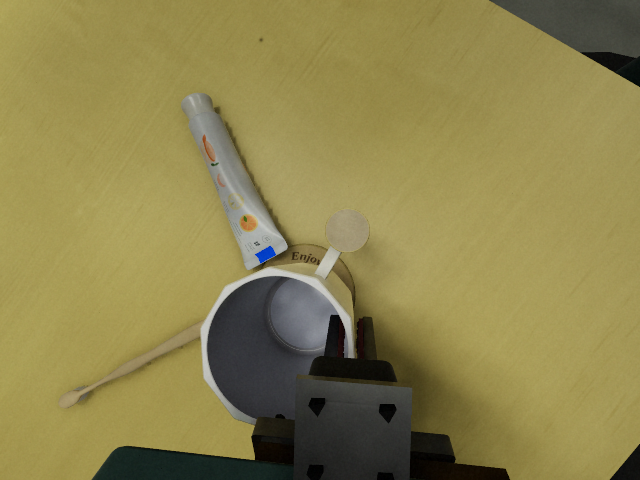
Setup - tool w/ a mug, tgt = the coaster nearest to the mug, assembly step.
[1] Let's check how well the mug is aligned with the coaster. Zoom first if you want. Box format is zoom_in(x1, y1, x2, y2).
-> zoom_in(160, 170, 390, 400)
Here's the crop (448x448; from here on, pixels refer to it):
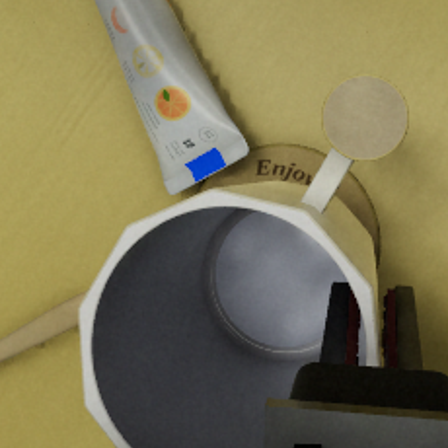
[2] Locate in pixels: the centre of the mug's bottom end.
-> (285, 273)
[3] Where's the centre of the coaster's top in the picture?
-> (280, 242)
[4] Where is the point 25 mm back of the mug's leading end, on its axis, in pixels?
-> (276, 284)
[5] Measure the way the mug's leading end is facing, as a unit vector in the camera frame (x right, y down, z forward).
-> [0.11, 0.06, 0.99]
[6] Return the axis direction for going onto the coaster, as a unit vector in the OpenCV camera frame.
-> [0.12, 0.04, 0.99]
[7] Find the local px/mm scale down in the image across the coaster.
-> 2.0
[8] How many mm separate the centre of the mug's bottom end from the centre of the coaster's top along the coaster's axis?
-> Unclear from nearly end-on: roughly 10 to 39 mm. A side view would settle it.
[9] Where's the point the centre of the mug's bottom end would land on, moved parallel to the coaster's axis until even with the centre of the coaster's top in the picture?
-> (294, 263)
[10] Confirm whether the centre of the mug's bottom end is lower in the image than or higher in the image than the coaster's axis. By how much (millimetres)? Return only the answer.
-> 10 mm lower
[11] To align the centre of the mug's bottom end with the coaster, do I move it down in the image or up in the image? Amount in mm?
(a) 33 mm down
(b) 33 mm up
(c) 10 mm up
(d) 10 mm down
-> c
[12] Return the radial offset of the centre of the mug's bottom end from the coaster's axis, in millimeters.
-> 12
